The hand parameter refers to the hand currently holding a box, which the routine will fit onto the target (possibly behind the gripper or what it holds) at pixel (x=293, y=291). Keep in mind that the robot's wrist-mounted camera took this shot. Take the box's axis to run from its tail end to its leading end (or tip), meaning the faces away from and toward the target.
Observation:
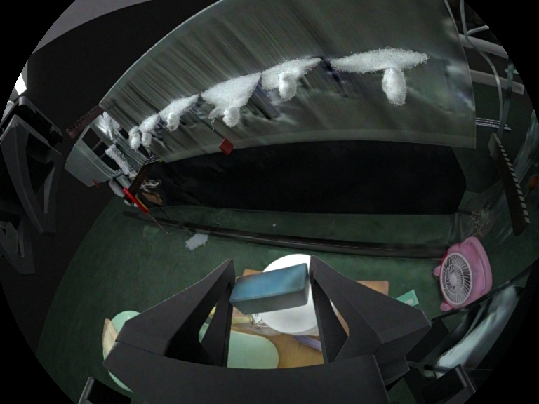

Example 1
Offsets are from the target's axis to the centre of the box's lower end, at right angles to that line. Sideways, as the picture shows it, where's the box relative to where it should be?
Too far left

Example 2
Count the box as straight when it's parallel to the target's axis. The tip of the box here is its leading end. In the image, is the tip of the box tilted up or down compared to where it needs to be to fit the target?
down

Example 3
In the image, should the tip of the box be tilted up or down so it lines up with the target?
up

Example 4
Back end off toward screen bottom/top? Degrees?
Toward screen top, 7°

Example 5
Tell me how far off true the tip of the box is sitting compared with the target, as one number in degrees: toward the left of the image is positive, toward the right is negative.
6°

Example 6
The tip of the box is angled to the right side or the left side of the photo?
It is angled to the left side.

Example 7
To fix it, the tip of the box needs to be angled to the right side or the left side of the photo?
It needs to be angled to the right side.

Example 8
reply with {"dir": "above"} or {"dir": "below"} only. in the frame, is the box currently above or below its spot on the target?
{"dir": "below"}

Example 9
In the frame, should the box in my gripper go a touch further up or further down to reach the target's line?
up

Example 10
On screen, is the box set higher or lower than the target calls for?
lower
